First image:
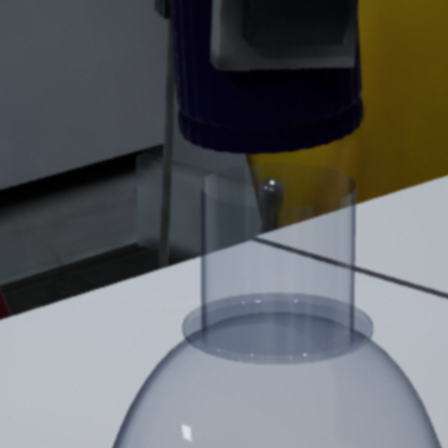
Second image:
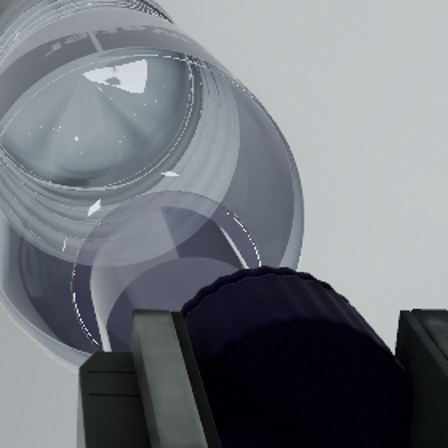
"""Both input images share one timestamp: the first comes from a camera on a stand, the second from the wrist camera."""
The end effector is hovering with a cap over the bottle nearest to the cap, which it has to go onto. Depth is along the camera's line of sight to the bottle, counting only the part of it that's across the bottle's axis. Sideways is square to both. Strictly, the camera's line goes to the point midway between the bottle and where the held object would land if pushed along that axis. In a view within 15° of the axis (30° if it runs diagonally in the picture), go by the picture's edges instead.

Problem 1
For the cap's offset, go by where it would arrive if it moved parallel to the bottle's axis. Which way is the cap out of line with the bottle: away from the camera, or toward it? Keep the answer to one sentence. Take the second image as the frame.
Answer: It is out of line away from the camera.

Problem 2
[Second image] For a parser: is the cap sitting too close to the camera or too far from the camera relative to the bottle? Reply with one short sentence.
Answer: It is too far from the camera.

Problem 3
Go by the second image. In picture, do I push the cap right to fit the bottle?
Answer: No

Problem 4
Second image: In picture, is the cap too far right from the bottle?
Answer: Yes

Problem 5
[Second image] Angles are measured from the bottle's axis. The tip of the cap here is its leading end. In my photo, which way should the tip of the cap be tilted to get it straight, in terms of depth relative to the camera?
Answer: Toward the camera
